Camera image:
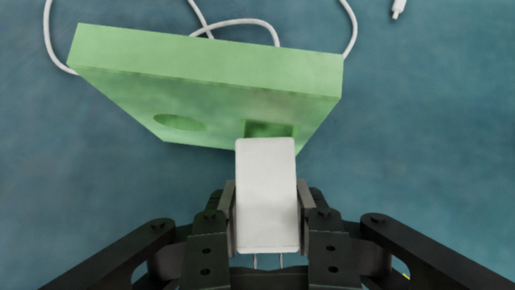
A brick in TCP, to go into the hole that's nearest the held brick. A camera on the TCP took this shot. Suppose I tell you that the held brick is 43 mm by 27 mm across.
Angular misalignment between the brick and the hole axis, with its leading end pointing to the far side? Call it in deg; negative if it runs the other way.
-4

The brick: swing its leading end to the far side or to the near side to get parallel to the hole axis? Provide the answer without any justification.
Far side

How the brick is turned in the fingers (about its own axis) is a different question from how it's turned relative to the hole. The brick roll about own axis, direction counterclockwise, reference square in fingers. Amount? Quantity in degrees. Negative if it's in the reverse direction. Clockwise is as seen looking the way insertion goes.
0

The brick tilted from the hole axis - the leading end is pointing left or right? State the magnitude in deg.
Left, 9°

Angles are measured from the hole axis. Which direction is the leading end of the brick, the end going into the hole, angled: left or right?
left

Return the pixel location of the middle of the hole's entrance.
(268, 134)

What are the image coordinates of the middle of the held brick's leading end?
(264, 144)

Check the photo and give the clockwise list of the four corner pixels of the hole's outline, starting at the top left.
(240, 117), (302, 125), (290, 146), (243, 140)

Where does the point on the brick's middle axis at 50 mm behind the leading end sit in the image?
(267, 243)

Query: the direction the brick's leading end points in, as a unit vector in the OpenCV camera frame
[-0.03, -0.99, 0.15]

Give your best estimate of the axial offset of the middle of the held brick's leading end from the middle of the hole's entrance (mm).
6.0 mm

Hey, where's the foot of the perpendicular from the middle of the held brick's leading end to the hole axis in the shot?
(267, 145)

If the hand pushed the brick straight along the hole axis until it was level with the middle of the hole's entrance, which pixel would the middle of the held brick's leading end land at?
(265, 133)
